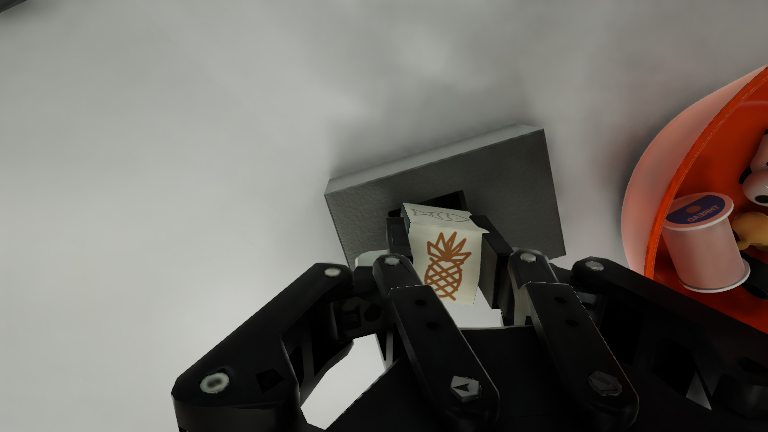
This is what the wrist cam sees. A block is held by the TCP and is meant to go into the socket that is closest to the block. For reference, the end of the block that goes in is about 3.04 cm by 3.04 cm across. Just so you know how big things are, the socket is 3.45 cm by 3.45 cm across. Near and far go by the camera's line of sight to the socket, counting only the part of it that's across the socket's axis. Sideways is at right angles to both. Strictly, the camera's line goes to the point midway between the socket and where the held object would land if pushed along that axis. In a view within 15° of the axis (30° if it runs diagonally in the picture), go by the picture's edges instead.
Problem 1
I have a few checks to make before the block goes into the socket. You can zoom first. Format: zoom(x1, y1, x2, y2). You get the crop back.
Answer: zoom(350, 160, 520, 330)
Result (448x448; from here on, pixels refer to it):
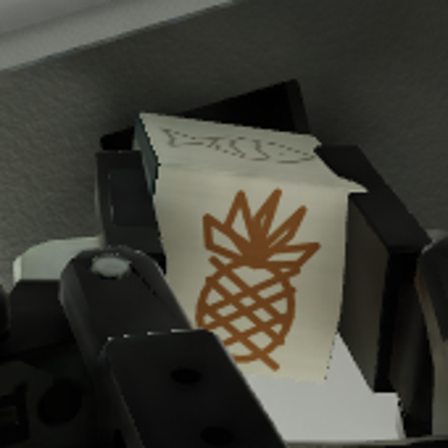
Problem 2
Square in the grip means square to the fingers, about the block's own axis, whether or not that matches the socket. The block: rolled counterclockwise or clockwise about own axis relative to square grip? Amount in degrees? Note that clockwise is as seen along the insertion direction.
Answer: clockwise, 8°
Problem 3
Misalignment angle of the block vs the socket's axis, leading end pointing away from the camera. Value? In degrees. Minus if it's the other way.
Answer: 1
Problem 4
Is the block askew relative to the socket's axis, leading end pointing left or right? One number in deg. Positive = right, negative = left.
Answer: 0
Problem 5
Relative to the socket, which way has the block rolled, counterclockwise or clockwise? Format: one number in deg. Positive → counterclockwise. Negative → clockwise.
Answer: -25
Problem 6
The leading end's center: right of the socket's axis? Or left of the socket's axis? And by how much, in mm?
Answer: left, 2.4 mm
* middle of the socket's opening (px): (222, 201)
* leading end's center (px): (210, 209)
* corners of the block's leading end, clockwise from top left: (136, 110), (315, 135), (280, 302), (108, 281)
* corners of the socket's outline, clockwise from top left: (97, 137), (297, 77), (342, 263), (152, 319)
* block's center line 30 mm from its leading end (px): (245, 275)
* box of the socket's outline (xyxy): [97, 77, 342, 319]
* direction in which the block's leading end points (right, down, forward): [-0.06, -0.26, 0.96]
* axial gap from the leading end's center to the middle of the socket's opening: 1.1 mm
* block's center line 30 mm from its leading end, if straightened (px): (244, 278)
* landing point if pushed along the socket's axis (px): (209, 207)
